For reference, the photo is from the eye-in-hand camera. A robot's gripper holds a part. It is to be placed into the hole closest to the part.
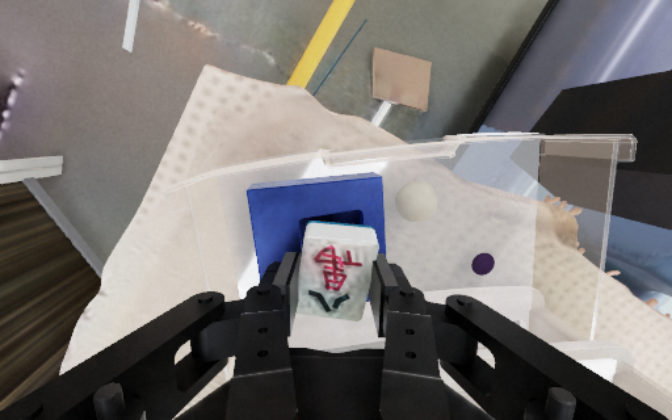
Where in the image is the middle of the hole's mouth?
(333, 252)
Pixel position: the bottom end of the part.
(334, 259)
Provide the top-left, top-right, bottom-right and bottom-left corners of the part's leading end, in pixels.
(307, 216), (375, 226), (359, 298), (297, 290)
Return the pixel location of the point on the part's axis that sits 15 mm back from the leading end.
(334, 276)
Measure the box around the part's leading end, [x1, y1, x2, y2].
[297, 216, 375, 298]
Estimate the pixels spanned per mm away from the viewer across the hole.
1.7
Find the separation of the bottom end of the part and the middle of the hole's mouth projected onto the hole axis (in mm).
9.0 mm
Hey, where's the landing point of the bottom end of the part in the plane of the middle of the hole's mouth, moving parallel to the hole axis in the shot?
(333, 253)
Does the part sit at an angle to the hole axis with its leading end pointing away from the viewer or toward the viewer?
toward
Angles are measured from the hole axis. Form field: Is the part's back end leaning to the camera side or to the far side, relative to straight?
The back end leans 7.2° to the far side.
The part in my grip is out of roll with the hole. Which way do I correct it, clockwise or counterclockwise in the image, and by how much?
Counterclockwise, by 13.5°.
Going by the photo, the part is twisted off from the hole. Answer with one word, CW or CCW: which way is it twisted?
CW
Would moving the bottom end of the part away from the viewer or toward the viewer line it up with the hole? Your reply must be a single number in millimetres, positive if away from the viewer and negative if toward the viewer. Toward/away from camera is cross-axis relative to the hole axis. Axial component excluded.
-0.2
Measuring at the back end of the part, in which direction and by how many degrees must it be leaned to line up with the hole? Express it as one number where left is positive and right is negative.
-7.7°
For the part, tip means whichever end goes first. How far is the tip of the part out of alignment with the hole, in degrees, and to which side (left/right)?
7.7 degrees, right
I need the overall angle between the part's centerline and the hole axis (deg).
10.5°
